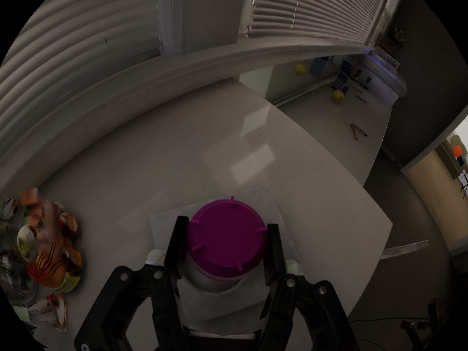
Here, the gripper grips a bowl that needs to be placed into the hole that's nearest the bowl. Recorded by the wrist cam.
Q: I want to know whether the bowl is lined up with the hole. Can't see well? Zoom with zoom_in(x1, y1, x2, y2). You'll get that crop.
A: zoom_in(130, 180, 300, 350)
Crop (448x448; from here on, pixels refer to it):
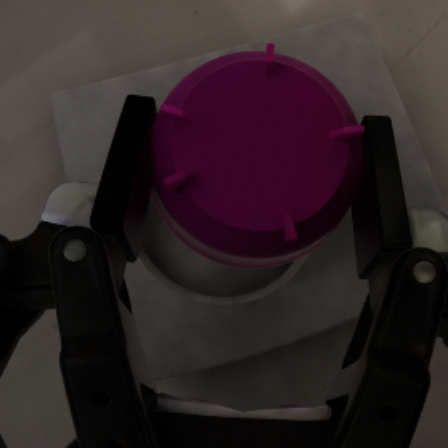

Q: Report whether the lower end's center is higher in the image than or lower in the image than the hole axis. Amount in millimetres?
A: 13 mm higher

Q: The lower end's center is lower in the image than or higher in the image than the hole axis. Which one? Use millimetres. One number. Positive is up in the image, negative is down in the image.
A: 13

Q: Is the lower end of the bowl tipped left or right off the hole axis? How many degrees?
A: 1° right

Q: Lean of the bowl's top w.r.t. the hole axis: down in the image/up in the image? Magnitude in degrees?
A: 1° up
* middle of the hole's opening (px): (222, 210)
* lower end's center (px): (252, 164)
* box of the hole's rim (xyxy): [125, 117, 318, 304]
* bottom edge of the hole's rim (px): (221, 304)
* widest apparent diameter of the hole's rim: 194 px
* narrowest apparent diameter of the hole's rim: 185 px
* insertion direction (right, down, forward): [-0.12, 0.49, 0.87]
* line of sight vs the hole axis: 2°

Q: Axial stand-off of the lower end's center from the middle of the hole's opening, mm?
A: Hard to tell from nearly end-on: probably 15 to 31 mm. A side view would settle it.
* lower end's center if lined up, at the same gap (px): (223, 207)
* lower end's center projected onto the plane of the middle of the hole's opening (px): (247, 174)
